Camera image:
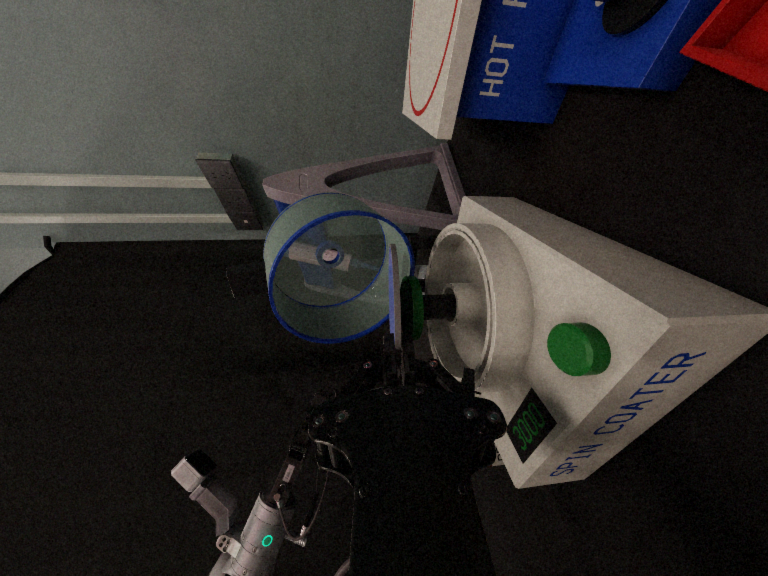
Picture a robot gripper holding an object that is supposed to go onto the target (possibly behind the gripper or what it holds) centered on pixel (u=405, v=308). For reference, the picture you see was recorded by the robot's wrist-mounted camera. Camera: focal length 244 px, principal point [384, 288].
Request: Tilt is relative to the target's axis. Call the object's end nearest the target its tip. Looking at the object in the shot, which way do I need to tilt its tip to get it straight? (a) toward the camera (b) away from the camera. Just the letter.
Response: b
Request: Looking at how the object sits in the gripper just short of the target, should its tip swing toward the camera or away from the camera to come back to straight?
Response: Its tip should swing 7° away from the camera.
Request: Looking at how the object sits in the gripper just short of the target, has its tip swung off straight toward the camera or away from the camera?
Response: Its tip has swung 7° toward the camera.
